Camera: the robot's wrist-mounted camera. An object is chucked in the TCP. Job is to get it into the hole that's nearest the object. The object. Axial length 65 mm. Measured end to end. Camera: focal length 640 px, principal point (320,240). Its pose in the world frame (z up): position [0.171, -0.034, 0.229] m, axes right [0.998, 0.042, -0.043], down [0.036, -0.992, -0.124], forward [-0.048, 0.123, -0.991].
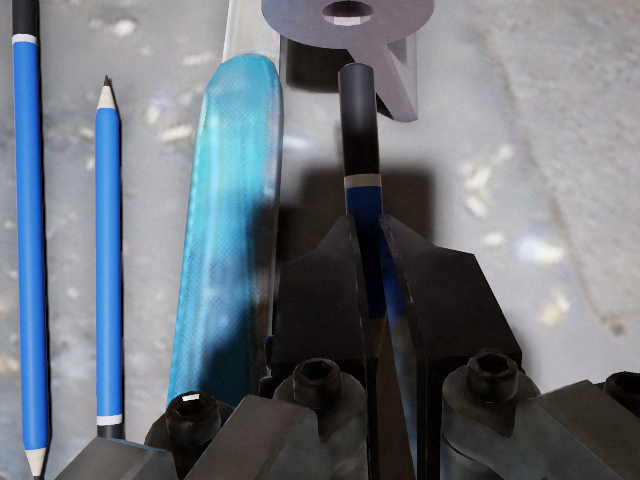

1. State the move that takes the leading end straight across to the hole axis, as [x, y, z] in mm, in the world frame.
[-1.6, -0.1, 1.5]

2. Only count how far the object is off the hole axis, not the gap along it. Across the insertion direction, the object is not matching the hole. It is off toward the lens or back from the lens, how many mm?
Back from the lens, 2 mm.

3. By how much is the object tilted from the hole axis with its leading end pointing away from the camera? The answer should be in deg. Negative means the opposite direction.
-4.3

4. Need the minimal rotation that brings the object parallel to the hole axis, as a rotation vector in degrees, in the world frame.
[-4, 0, -3]

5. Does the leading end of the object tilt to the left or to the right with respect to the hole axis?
Left

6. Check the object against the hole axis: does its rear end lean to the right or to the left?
Right

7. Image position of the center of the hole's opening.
(347,13)

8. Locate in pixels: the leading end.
(355,64)

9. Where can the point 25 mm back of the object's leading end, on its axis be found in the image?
(362,183)

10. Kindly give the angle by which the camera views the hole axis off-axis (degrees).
63.4 degrees

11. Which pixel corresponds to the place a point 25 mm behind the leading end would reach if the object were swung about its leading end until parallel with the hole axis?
(356,182)

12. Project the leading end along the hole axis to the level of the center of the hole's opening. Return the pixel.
(355,16)

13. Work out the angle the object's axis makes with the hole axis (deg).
5.3 degrees
